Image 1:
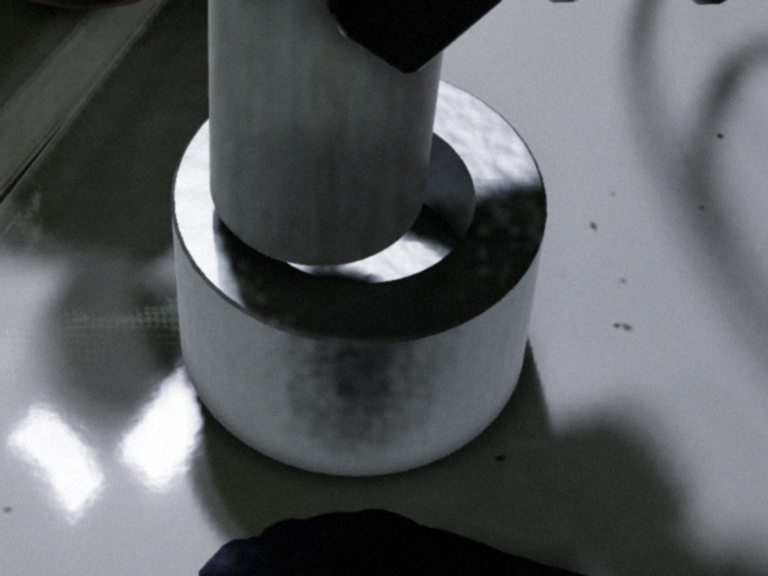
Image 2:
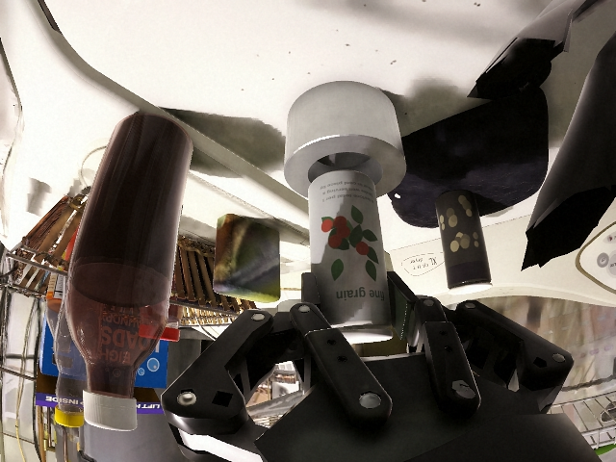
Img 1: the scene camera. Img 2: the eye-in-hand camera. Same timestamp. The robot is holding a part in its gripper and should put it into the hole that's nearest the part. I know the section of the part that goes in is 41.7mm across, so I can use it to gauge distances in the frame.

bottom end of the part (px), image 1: [317, 190]
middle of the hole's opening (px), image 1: [359, 193]
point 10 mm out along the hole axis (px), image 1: [361, 159]
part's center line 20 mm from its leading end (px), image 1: [321, 119]
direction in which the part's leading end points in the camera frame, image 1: [-0.06, 0.62, 0.78]
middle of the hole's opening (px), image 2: [345, 175]
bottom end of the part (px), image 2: [341, 187]
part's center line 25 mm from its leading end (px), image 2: [344, 223]
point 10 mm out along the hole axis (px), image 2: [346, 189]
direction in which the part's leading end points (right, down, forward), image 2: [-0.01, -0.91, 0.41]
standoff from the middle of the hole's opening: 3.4 mm
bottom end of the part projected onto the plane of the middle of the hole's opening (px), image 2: [341, 182]
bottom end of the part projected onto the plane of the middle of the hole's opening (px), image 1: [317, 201]

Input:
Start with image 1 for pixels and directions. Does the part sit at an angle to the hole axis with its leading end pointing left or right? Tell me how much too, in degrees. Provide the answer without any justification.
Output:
1 deg left

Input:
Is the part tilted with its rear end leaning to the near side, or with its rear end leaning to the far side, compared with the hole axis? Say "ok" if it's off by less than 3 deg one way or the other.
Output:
ok

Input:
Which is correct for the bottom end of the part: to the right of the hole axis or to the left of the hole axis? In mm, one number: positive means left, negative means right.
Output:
8.2

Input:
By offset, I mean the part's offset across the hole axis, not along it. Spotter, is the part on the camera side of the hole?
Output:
Yes
